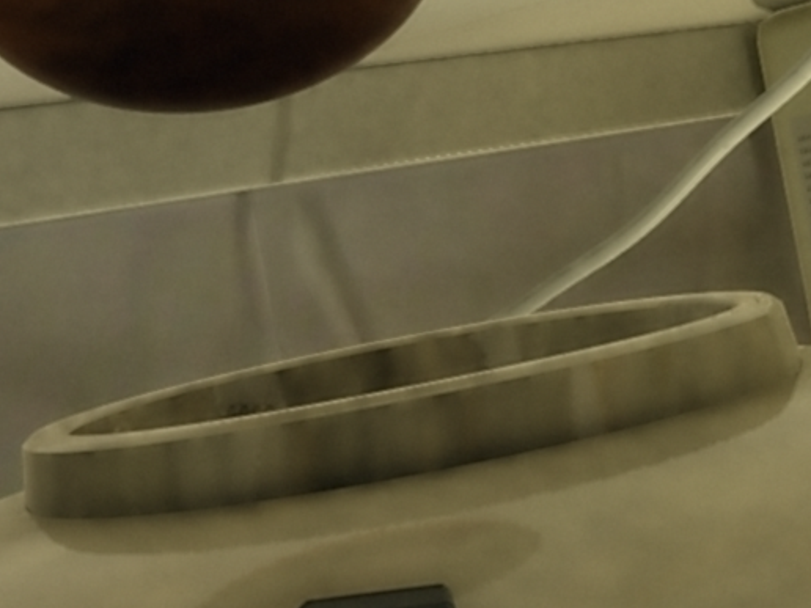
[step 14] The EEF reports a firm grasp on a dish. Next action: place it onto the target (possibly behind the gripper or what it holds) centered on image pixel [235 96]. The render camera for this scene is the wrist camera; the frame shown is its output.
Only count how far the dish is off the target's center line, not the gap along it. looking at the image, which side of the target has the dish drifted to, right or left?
right
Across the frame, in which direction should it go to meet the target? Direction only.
left
